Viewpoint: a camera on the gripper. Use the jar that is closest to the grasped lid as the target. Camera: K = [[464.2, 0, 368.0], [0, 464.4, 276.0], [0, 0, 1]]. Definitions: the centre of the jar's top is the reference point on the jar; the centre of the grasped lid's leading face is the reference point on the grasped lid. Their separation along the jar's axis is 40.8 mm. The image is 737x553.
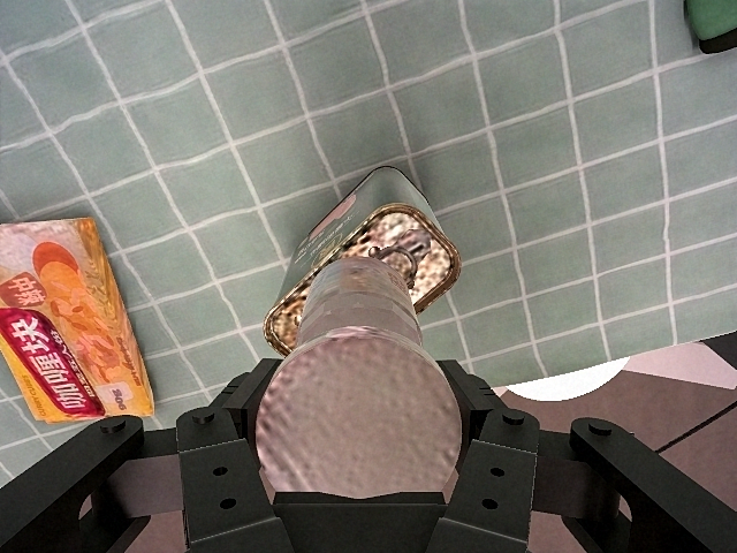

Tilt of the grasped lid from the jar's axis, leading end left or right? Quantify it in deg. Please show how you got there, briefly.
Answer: Leading end at (359, 418)
10 mm back along its center line: (359, 435)
If it were straight, that would be at (359, 444)
The difference has a component of 0.1 px left
At about 3.78 px/mm, that's 0.1 / 3.78 = 0.0 mm
Its tail end leans asin(0.0 / 10) = 0° that way
Answer: 0°
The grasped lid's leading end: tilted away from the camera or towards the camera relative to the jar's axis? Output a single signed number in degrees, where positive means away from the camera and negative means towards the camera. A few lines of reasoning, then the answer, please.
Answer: Leading end at (359, 418)
10 mm back along its center line: (359, 435)
If it were straight, that would be at (359, 444)
The difference has a component of 7.8 px towards the camera
At about 2.84 px/mm, that's 7.8 / 2.84 = 2.7 mm
Its tail end leans asin(2.7 / 10) = 16° that way, so its leading end points away from the camera
Answer: 16
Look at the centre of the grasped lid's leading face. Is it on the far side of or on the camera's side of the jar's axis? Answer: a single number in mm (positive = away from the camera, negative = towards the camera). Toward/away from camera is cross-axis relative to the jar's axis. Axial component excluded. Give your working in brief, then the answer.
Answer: Leading end at (359, 418), jar at (359, 361)
Gap along the axis ≈ 40.8 mm
Pushed straight on, it lands at (358, 339)
Its miss has a component of 21.8 px towards the camera
Scale that way ≈ 2.27 px/mm
Offset = 21.8 / 2.27 = 9.6 mm
Answer: -9.6
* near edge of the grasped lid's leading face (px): (358, 325)
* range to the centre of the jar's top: 17.6 cm
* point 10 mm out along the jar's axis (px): (359, 377)
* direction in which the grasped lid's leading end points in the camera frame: [-0.02, -0.16, 0.99]
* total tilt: 16°
